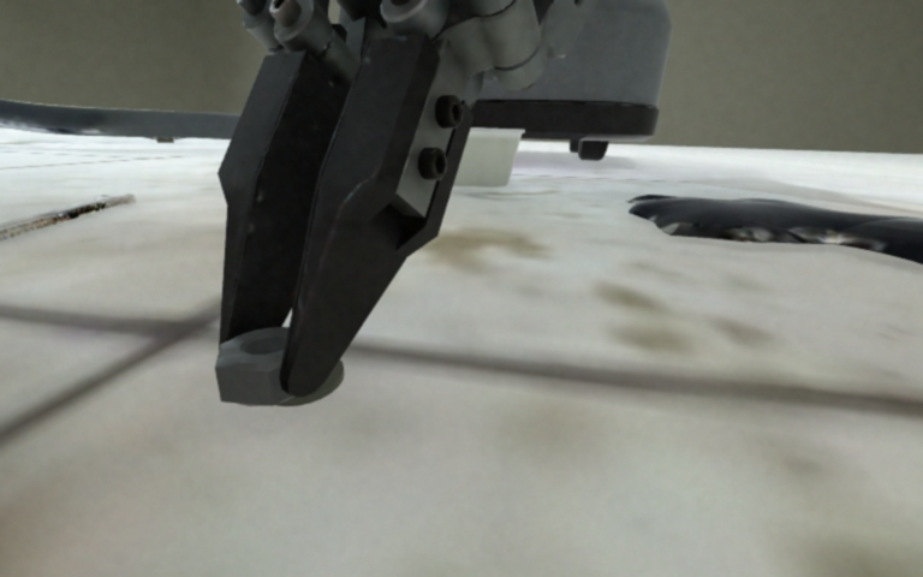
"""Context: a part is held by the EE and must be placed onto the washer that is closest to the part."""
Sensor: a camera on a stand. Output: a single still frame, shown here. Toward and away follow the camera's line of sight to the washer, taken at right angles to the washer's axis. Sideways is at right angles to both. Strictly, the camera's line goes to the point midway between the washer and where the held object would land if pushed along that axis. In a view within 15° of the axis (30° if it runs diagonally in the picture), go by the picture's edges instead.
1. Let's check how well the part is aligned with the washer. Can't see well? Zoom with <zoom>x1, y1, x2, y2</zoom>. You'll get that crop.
<zoom>150, 270, 410, 530</zoom>
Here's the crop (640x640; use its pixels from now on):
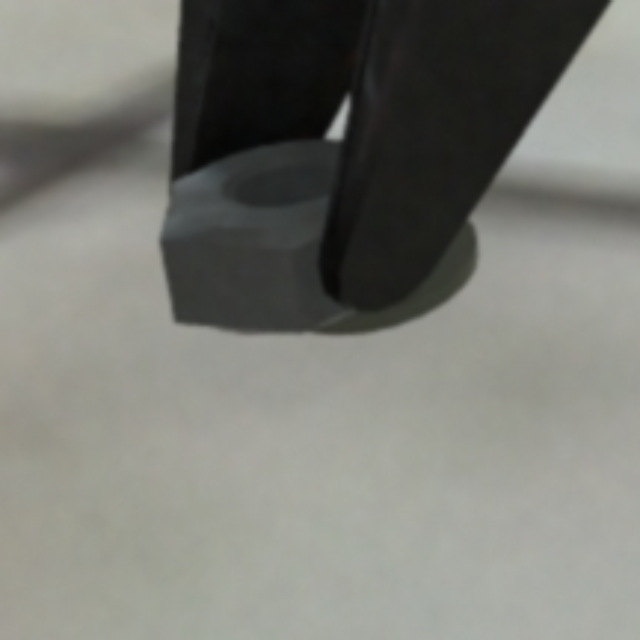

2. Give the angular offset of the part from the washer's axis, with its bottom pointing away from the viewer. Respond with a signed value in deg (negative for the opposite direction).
-3

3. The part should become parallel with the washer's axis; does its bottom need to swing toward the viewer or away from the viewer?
Away

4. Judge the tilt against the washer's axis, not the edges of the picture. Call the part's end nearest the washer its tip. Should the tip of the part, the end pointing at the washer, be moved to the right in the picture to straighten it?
Yes

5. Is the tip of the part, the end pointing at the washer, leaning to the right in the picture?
No

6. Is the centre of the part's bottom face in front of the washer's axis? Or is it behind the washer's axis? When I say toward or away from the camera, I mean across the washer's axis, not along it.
In front

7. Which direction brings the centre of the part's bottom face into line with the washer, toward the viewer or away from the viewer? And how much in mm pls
3.8 mm away

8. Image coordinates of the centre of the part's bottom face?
(302, 278)

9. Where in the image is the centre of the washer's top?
(372, 248)

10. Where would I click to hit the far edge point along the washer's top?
(360, 199)

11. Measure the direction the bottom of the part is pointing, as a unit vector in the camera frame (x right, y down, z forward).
[-0.04, 0.95, 0.31]

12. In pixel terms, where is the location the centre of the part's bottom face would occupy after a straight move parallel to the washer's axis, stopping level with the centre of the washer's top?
(305, 293)

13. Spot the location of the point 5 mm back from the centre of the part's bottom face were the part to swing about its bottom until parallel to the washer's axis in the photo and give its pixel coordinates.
(291, 219)
